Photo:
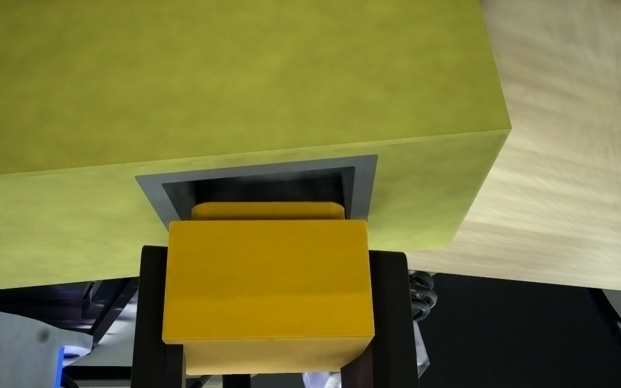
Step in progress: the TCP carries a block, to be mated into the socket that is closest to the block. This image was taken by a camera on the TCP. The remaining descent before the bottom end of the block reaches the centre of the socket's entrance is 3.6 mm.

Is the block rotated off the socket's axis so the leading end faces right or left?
right

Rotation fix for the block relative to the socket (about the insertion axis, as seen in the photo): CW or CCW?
CCW

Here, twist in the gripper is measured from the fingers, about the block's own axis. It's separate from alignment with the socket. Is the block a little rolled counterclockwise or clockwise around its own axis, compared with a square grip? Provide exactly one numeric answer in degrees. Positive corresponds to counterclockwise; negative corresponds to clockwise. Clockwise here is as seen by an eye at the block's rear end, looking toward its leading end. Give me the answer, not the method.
7

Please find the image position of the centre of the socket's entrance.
(266, 212)

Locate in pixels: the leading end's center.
(268, 229)

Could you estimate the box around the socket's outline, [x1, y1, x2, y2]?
[161, 166, 355, 249]

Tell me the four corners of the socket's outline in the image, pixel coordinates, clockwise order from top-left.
(161, 183), (355, 166), (348, 235), (196, 249)

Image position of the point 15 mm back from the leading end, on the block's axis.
(269, 308)

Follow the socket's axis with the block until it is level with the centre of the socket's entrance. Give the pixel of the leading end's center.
(267, 212)
